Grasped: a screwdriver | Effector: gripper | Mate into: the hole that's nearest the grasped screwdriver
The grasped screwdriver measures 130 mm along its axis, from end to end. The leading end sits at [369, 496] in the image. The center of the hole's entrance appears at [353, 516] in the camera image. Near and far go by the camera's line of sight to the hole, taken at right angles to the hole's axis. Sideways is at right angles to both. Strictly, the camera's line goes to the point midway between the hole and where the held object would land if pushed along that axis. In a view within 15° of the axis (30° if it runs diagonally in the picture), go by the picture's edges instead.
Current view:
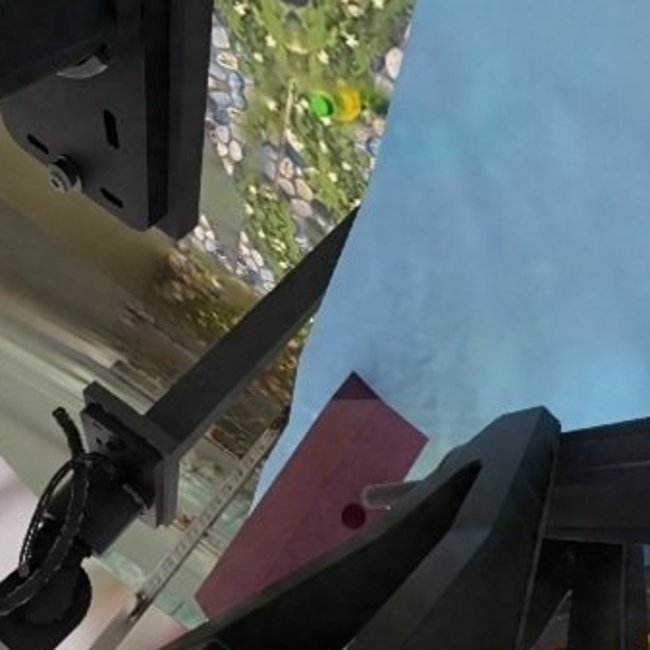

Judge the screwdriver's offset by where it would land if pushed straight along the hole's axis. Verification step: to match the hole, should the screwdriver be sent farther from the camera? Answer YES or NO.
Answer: YES

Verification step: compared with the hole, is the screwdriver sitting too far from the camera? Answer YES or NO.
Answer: NO

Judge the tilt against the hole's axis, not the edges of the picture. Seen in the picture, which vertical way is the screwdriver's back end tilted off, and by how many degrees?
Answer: Up, 8°

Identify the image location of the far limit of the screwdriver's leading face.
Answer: [378, 500]

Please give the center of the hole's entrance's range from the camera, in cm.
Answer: 21.1 cm

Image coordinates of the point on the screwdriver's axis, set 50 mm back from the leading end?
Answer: [464, 491]

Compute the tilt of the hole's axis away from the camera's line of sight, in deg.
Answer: 25°

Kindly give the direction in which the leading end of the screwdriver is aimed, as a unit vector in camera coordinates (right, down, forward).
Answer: [-0.47, 0.21, 0.85]

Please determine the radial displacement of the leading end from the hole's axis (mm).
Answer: 10 mm
